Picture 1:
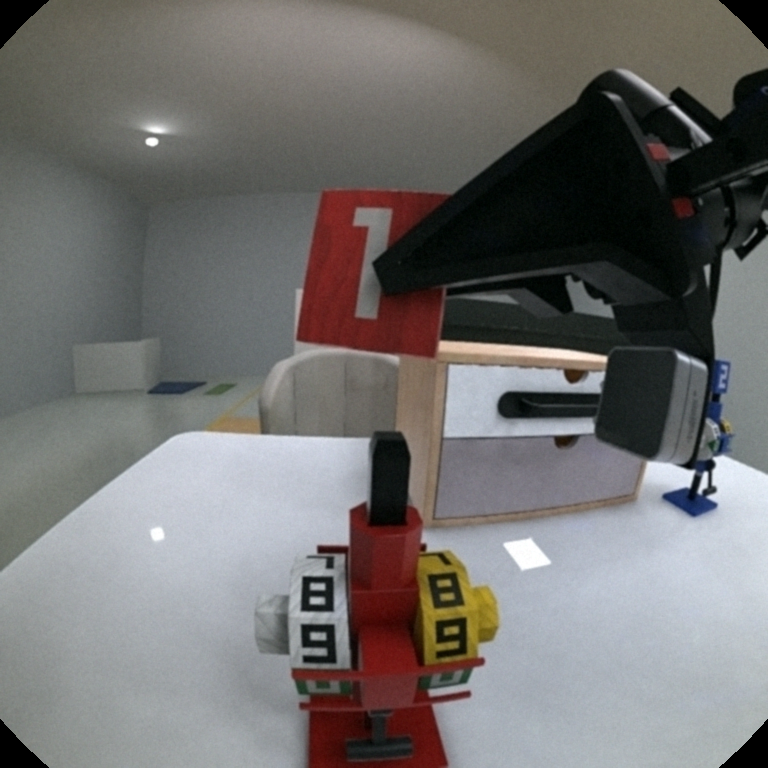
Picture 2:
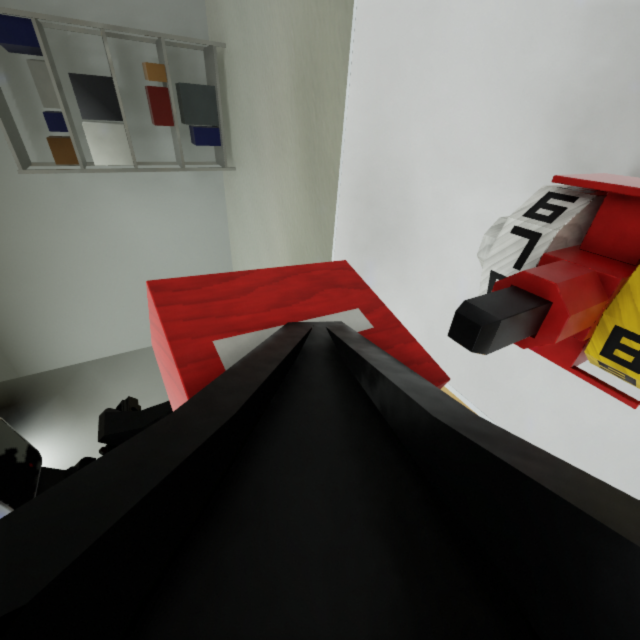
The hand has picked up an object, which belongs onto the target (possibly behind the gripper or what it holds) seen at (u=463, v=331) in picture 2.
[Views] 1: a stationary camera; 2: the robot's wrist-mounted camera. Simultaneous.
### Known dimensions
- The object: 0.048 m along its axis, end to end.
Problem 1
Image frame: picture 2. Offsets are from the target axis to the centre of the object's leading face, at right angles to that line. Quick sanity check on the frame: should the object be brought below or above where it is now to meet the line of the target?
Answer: Below
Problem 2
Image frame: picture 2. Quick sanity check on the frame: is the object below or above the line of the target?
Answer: Above
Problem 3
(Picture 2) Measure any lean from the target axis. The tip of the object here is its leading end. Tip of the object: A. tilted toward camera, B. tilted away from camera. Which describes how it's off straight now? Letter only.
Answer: B
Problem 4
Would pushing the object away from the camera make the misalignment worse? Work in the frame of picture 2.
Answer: Yes
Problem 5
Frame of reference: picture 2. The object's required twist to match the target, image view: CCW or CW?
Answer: CCW
